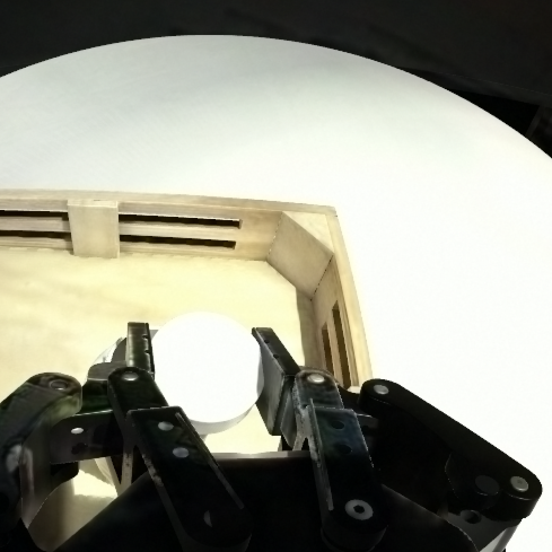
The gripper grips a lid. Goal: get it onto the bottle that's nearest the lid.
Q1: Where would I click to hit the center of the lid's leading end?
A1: [201, 378]

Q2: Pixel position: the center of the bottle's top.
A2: [154, 366]

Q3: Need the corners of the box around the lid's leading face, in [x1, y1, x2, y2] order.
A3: [142, 327, 257, 434]

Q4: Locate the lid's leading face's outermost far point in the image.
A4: [208, 328]

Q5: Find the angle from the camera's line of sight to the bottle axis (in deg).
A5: 26°

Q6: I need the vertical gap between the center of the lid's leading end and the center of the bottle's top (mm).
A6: 7 mm

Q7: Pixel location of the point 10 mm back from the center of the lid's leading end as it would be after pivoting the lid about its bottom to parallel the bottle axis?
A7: [205, 365]

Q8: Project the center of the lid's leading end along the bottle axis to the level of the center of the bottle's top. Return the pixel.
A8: [198, 386]

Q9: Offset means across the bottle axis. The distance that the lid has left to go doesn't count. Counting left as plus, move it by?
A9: 17 mm

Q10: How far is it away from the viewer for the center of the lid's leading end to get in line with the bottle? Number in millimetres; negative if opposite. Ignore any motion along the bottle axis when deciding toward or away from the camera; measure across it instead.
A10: +5

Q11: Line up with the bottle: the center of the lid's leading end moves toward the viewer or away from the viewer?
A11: away
